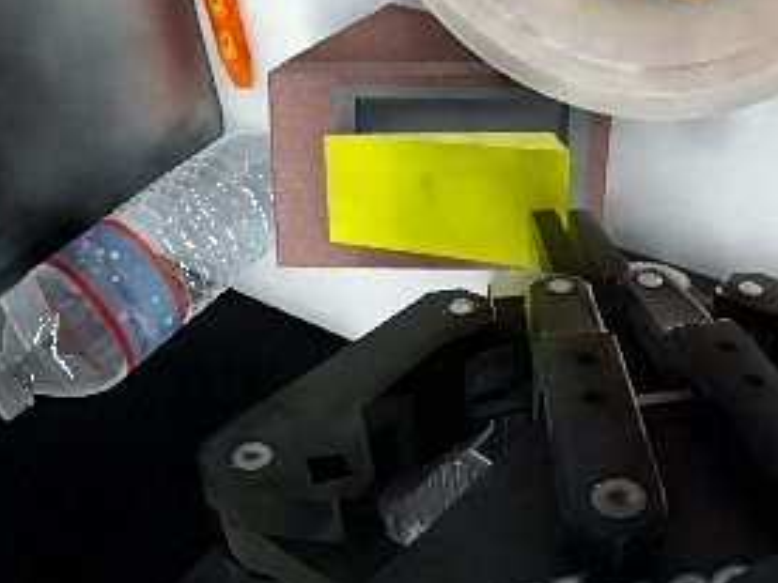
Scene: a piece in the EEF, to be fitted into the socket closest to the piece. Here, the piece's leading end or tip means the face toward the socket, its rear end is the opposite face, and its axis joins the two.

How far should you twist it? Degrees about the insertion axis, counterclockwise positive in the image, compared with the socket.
-2

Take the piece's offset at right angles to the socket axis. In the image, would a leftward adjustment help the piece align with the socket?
No

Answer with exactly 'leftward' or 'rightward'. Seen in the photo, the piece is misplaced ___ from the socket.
leftward

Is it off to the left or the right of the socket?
left

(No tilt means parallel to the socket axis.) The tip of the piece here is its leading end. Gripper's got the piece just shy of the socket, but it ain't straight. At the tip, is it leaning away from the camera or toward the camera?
Away

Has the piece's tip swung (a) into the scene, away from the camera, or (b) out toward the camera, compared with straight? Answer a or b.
a

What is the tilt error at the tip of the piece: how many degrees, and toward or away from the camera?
4° away from the camera
